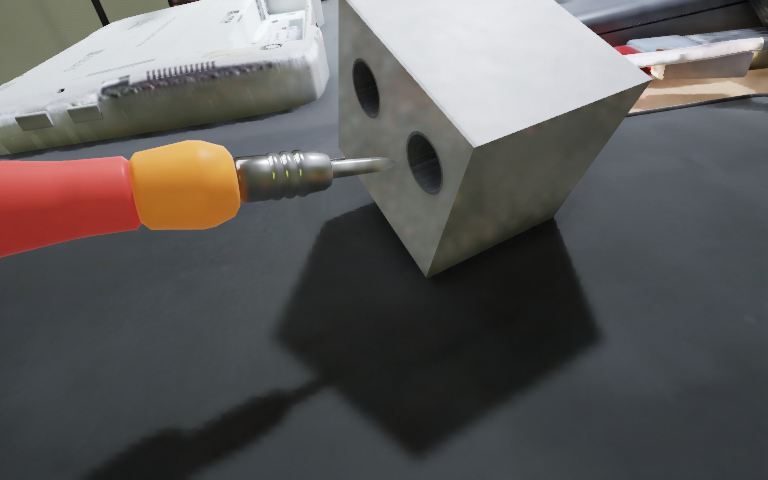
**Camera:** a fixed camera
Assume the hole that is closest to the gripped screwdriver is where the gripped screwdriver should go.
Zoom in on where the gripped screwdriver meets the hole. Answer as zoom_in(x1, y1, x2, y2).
zoom_in(270, 30, 550, 310)
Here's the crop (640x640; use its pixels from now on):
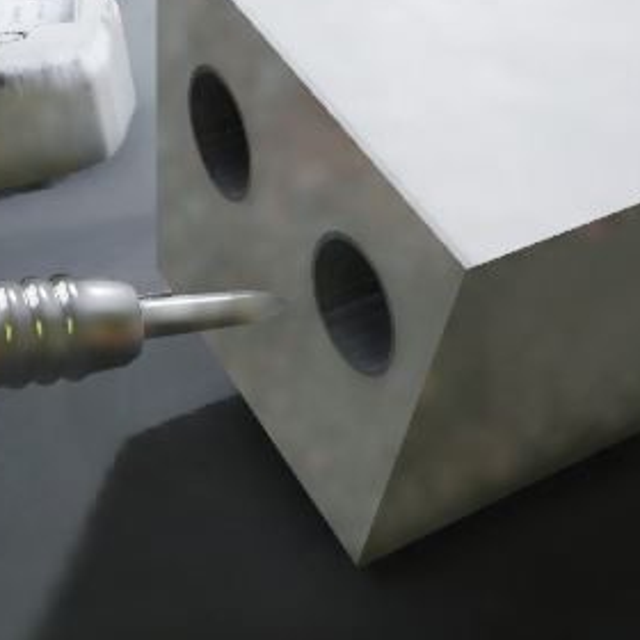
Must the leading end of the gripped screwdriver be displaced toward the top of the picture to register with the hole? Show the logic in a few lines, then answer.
Leading end at (284, 303), hole at (351, 305)
Gap along the axis ≈ 5.8 mm
Pushed straight in, it lands at (333, 284)
Its miss has a component of 25.8 px toward the top of the picture
Scale that way ≈ 10.05 px/mm
Offset = 25.8 / 10.05 = 2.6 mm
Answer: no
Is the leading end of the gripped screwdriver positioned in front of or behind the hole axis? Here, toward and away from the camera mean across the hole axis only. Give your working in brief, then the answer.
Leading end at (284, 303), hole at (351, 305)
Gap along the axis ≈ 5.8 mm
Pushed straight in, it lands at (333, 284)
Its miss has a component of 9.8 px away from the viewer
Scale that way ≈ 4.62 px/mm
Offset = 9.8 / 4.62 = 2.1 mm
Answer: behind
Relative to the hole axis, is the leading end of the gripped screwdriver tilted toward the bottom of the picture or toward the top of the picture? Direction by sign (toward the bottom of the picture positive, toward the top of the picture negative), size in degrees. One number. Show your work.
Leading end at (284, 303)
20 mm back along its center line: (89, 325)
If it were straight, that would be at (99, 371)
The difference has a component of 46.3 px toward the top of the picture
At about 11.01 px/mm, that's 46.3 / 11.01 = 4.2 mm
Its back end leans asin(4.2 / 20) = 12° that way, so its leading end points toward the bottom of the picture
Answer: 12
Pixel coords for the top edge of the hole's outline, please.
(328, 239)
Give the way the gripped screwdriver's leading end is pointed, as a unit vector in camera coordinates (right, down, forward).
[0.90, -0.17, 0.39]
